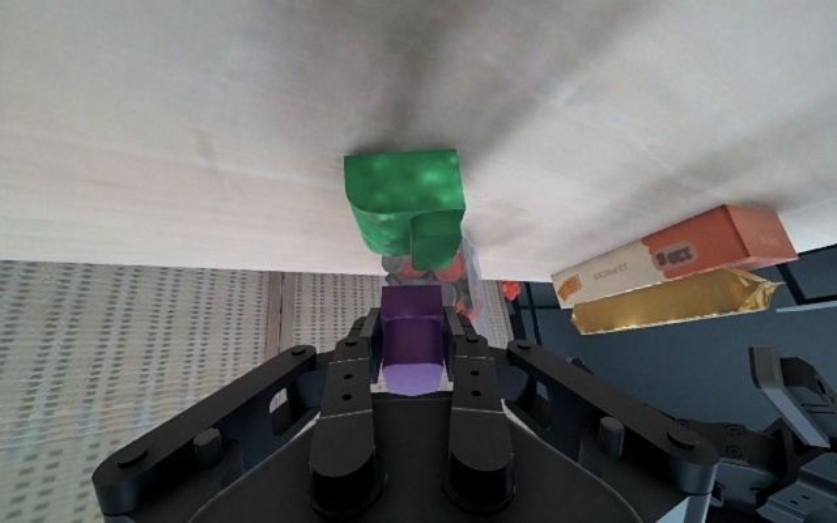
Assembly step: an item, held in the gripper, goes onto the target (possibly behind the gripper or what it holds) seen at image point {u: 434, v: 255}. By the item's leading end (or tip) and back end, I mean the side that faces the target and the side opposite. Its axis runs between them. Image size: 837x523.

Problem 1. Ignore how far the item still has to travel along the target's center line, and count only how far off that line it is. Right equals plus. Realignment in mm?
17.2 mm
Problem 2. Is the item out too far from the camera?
Yes
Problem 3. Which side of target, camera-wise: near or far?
Far.
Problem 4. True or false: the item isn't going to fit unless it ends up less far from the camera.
True
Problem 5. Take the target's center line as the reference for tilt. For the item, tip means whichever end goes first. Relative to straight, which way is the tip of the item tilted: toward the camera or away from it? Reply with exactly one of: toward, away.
away
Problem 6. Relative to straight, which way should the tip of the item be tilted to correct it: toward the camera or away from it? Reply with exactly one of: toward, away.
toward
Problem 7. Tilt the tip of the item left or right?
Left
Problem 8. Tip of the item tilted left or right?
Right
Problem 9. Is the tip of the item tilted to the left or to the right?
The tip is tilted to the right.
